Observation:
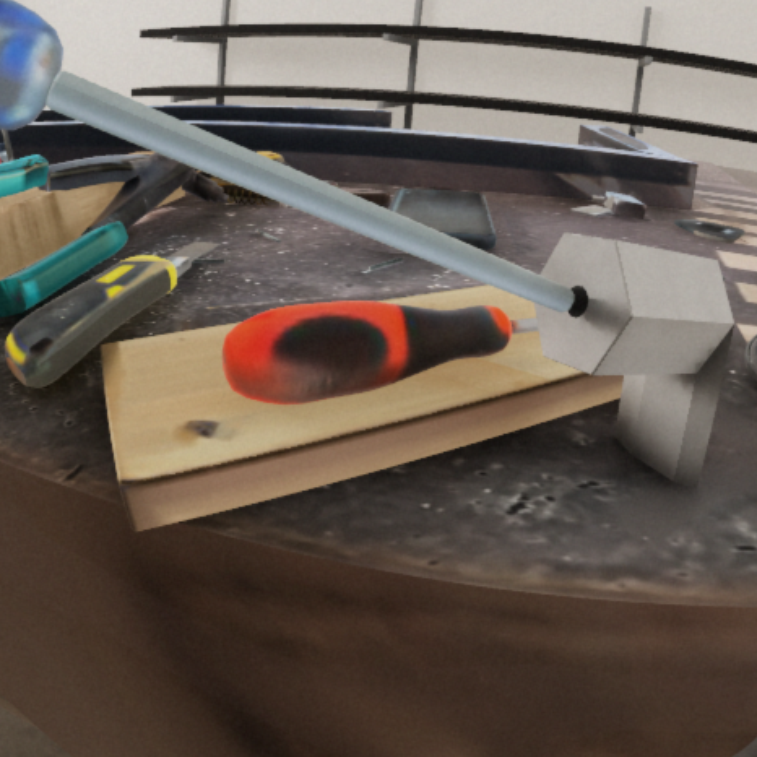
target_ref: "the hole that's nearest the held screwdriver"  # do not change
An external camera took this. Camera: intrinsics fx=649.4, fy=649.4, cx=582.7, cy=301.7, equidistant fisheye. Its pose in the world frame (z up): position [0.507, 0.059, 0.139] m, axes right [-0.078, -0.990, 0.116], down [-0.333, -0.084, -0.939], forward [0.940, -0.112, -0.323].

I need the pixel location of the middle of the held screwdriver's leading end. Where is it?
[567, 301]
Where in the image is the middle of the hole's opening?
[576, 301]
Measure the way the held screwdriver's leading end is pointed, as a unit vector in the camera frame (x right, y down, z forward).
[0.71, 0.31, 0.64]
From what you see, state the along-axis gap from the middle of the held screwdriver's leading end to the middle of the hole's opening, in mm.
3.4 mm
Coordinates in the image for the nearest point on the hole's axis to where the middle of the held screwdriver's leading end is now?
[567, 300]
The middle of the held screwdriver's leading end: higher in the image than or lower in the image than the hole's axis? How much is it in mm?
Lower, 0.3 mm
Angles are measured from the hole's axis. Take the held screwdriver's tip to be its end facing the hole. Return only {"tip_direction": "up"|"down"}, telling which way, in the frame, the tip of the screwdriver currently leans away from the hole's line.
{"tip_direction": "down"}
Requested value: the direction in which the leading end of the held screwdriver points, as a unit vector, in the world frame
[0.44, -0.80, -0.41]
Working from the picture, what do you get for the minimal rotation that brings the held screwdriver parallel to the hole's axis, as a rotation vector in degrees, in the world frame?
[-10, -8, 5]
